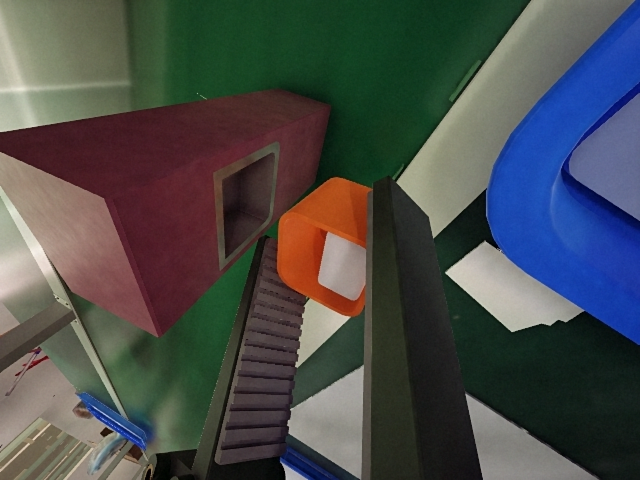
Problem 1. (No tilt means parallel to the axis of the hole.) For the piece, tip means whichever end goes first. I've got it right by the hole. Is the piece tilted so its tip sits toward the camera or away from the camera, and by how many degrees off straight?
Tip away from the camera, 8°

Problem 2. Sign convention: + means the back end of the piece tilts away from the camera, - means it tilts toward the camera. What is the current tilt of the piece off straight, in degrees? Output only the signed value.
-8

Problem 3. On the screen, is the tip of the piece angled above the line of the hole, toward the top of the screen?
Yes
